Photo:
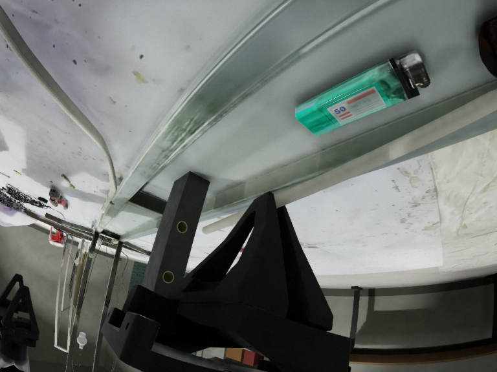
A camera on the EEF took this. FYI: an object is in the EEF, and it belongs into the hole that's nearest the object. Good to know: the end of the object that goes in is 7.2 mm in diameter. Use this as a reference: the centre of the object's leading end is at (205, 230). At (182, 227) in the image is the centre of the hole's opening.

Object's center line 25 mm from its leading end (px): (219, 224)
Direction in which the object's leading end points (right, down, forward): [-0.60, 0.33, 0.73]
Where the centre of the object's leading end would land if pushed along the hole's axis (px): (190, 233)
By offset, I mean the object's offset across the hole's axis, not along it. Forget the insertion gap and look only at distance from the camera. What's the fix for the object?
Move it toward the camera.
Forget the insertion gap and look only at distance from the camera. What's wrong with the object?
Too far from the camera.
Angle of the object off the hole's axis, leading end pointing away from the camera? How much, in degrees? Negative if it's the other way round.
1
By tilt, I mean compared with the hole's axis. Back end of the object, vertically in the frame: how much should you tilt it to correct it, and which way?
6°, down
